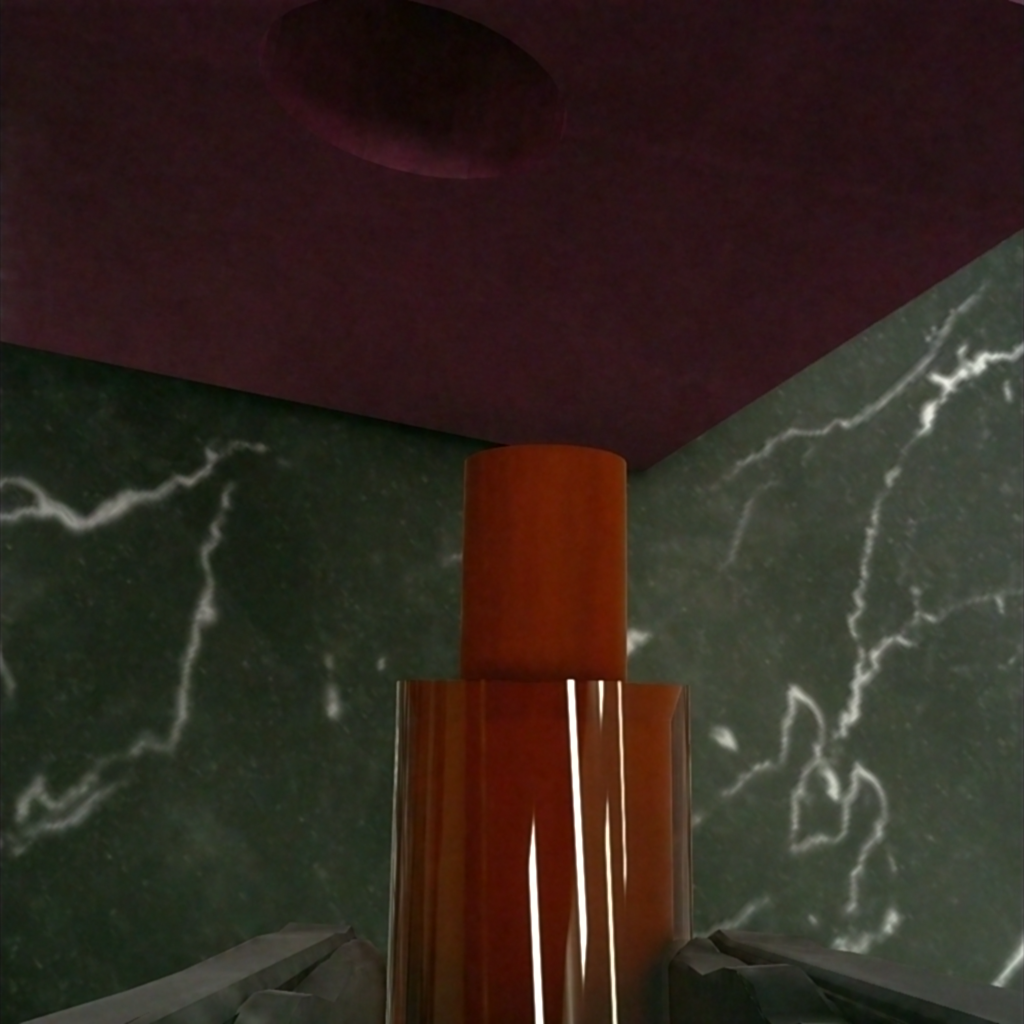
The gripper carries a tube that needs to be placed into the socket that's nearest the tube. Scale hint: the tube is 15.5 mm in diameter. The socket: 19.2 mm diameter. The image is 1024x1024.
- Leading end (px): (545, 464)
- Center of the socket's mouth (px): (413, 99)
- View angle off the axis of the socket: 59.9°
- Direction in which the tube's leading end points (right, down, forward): [0.02, -0.98, 0.18]
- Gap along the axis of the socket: 22.3 mm
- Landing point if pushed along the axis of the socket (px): (603, 105)
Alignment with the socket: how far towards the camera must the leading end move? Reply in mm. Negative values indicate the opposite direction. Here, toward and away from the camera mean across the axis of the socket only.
-3.7
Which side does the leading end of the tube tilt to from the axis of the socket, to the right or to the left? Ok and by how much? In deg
Left, 8.4°
